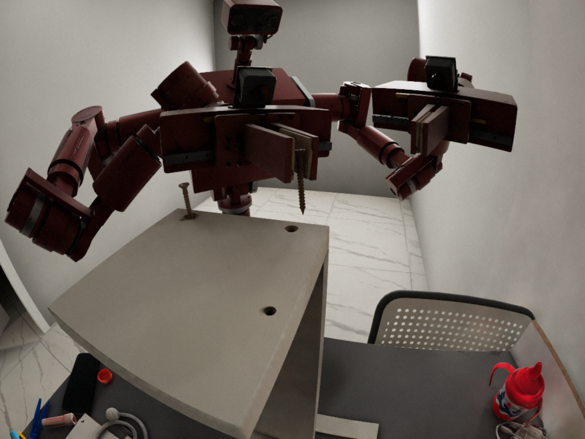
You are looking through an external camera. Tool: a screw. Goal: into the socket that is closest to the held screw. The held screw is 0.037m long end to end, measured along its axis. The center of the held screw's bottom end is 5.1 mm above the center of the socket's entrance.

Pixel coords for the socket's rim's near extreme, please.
(291, 231)
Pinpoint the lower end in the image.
(303, 215)
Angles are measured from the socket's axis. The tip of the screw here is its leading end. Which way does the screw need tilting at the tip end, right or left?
Left
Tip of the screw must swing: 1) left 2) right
1
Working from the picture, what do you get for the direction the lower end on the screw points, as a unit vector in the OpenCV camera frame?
[0.08, 0.93, 0.35]
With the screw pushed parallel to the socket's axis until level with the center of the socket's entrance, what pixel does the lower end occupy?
(303, 223)
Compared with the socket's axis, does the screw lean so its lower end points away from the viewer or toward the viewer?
Toward
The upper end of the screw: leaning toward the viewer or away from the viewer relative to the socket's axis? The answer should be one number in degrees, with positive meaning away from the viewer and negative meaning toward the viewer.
6.1
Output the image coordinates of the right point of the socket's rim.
(297, 228)
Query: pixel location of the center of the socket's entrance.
(291, 228)
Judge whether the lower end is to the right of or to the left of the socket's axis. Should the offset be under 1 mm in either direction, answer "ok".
Right
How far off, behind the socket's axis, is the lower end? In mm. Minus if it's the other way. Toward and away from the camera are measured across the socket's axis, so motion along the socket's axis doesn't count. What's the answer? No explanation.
6
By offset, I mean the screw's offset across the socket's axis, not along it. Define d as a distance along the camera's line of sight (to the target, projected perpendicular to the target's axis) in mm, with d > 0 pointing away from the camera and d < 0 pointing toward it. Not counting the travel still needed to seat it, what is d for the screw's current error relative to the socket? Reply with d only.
6
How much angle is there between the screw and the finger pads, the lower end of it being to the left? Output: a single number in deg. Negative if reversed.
-3.6
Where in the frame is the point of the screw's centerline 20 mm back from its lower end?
(300, 180)
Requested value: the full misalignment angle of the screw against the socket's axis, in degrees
6.7
